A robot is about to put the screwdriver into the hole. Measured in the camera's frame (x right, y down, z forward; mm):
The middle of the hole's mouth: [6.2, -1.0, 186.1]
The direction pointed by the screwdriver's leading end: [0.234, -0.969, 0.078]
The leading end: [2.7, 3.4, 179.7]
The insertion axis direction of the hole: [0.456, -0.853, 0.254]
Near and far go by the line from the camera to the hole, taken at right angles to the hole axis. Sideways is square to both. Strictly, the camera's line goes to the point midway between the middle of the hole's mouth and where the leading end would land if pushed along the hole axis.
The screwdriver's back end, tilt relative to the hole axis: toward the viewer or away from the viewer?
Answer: Away
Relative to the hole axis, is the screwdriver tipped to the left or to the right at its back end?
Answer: Right
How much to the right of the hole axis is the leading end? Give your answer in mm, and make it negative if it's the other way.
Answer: -0.9
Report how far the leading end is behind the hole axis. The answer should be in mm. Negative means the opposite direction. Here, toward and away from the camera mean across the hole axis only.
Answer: -4.8
